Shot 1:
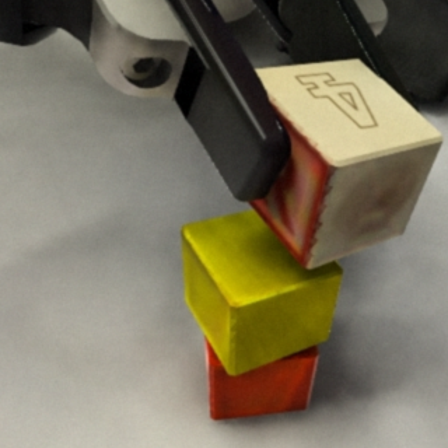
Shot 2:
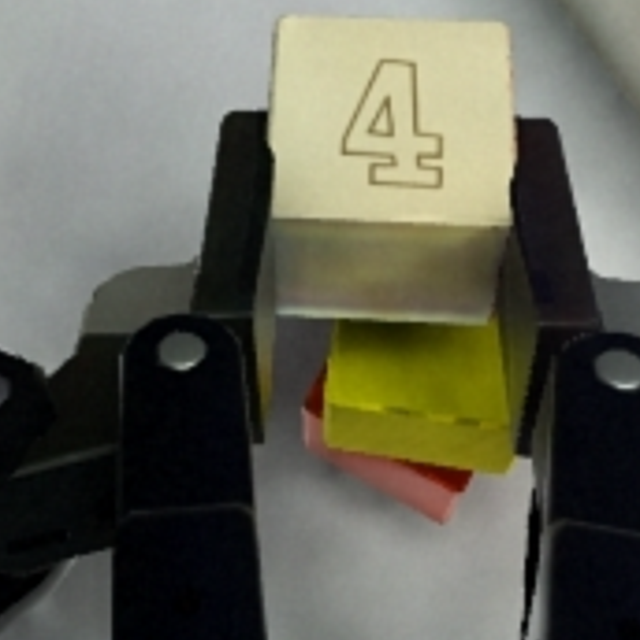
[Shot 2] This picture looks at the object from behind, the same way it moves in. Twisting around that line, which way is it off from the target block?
Counterclockwise.

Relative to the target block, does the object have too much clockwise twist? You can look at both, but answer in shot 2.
No.

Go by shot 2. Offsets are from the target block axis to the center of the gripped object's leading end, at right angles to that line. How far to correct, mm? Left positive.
-10.6 mm

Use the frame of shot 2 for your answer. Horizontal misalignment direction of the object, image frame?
left

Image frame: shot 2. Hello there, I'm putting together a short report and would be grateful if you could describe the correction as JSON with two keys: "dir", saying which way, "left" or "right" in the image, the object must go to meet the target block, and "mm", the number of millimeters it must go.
{"dir": "right", "mm": 10.6}

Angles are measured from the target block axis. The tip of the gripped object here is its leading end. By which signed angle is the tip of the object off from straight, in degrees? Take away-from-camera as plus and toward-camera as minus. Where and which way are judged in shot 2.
-5°

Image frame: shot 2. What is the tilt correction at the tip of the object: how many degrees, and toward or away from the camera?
5° away from the camera

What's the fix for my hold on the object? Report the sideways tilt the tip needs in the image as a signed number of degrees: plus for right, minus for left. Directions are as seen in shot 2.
-2°

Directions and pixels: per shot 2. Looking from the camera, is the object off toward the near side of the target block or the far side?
Far side
